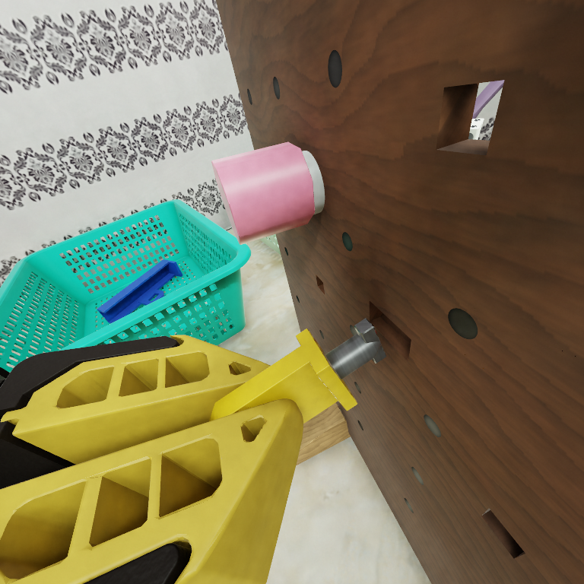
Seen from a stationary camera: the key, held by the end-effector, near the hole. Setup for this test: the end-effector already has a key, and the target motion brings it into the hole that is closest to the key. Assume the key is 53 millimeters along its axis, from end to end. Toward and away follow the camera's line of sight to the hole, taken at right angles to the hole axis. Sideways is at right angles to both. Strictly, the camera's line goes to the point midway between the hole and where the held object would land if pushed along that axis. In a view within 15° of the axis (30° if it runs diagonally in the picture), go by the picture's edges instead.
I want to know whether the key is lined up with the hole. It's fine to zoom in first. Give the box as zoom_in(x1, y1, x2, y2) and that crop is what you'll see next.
zoom_in(230, 240, 450, 460)
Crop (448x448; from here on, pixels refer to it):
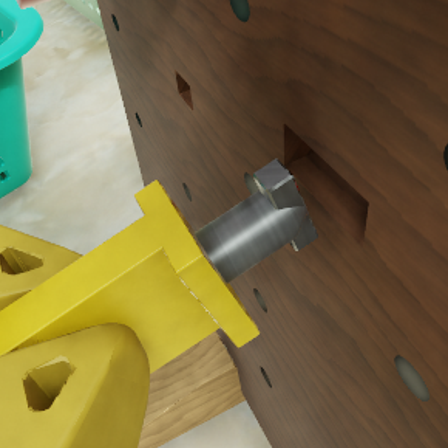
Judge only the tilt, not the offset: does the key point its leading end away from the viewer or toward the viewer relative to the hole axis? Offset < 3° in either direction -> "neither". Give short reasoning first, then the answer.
If it were straight, the key would be seen about 68° from end-on
It's seen about 81° from end-on
Its tail end leans 81 - 68 = 13° away from the viewer, so its leading end points toward the viewer
Answer: toward
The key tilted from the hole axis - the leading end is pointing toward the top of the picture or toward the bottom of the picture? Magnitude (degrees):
9° up
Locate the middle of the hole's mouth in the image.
(321, 181)
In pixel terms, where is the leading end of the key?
(299, 199)
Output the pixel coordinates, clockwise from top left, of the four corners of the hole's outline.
(283, 122), (370, 203), (364, 247), (284, 164)
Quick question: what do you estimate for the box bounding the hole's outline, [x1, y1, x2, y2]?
[283, 122, 370, 247]
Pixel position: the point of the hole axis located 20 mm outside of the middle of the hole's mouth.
(195, 238)
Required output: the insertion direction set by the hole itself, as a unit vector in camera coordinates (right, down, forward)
[0.92, -0.36, 0.17]
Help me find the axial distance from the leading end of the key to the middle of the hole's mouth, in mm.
4.3
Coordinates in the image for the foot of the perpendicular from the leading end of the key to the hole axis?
(295, 193)
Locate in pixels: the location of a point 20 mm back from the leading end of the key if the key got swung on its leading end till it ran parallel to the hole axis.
(169, 258)
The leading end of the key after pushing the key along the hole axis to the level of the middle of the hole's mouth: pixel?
(325, 187)
